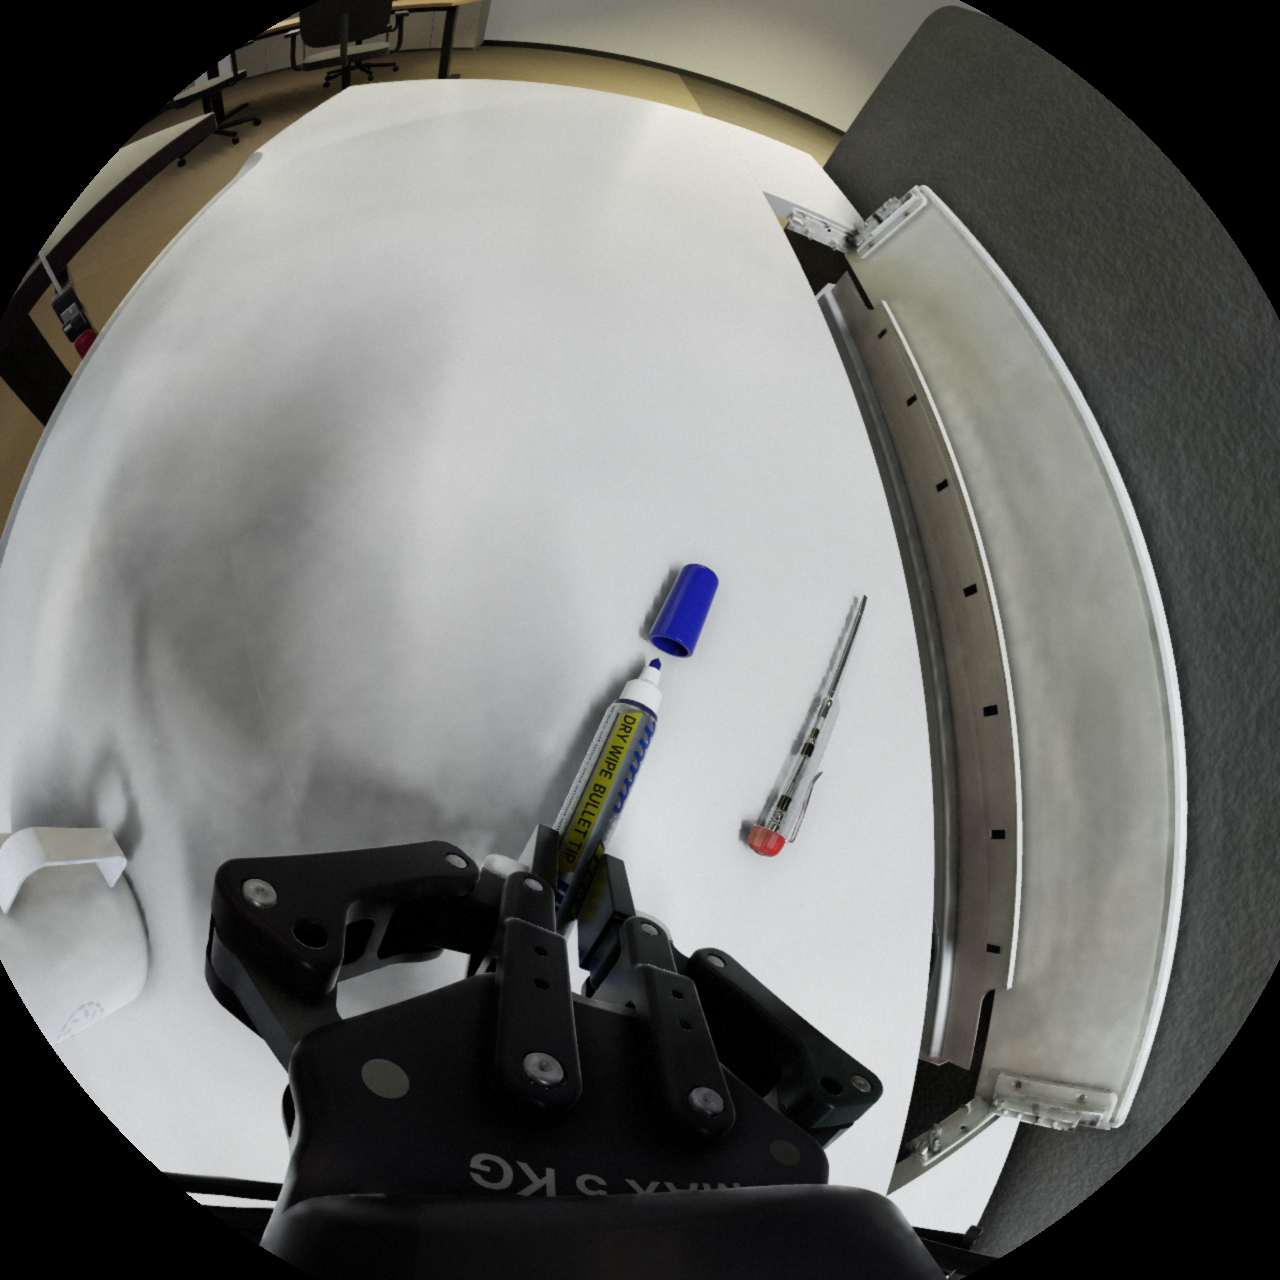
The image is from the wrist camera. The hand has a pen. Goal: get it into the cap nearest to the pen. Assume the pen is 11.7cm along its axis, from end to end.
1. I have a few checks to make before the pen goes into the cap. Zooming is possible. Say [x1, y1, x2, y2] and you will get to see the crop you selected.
[580, 630, 710, 760]
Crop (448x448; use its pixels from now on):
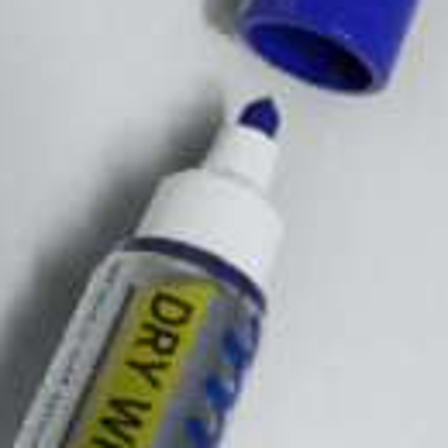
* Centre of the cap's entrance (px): [310, 56]
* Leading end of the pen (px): [270, 94]
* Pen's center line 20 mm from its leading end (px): [208, 240]
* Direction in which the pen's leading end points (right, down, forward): [0.36, -0.77, 0.53]
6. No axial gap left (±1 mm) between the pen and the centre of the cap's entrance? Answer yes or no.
No
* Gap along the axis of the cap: 0.007 m
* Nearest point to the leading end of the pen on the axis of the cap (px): [288, 107]
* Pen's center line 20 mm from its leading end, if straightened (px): [201, 251]
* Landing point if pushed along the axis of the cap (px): [293, 43]
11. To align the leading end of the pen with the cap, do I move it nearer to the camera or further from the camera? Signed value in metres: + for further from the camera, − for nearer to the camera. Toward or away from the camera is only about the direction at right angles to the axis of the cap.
0.002
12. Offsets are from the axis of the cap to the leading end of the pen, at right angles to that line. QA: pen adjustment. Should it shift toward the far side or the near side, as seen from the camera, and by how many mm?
Far side, 2 mm
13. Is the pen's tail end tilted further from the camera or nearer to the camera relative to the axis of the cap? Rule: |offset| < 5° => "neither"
Nearer
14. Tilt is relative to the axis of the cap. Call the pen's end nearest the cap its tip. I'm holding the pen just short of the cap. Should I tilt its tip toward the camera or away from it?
Toward the camera.
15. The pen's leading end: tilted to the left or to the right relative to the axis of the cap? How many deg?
1° left
